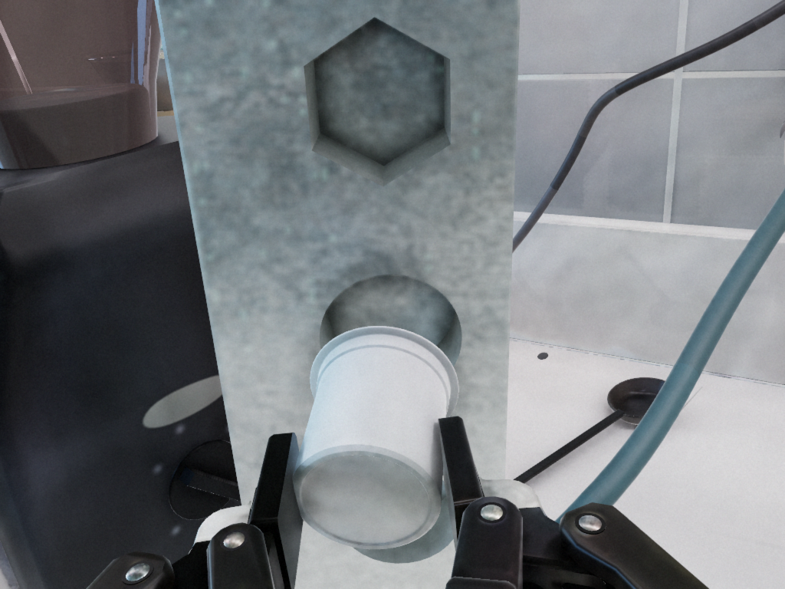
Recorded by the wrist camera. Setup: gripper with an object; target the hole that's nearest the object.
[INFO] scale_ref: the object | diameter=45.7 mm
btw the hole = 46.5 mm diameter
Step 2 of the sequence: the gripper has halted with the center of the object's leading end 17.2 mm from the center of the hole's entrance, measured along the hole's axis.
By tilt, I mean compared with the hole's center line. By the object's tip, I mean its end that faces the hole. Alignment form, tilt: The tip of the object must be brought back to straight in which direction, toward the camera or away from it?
The tip must be brought back 8.0° away from the camera.

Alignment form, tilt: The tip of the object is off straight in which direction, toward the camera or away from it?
The tip is off straight by 8.0° toward the camera.

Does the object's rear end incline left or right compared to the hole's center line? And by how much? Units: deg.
left, 5.6°

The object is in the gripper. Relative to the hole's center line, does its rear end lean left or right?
left

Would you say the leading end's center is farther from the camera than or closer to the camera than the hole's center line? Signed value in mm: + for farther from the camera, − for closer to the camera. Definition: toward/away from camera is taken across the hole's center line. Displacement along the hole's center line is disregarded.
6

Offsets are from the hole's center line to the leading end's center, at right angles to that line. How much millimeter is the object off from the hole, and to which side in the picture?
2 mm to the left
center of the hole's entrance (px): [390, 340]
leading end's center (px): [384, 384]
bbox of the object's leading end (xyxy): [311, 323, 458, 439]
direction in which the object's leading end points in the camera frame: [0.10, -0.53, 0.84]
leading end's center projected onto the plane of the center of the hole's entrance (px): [384, 357]
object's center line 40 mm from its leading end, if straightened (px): [382, 469]
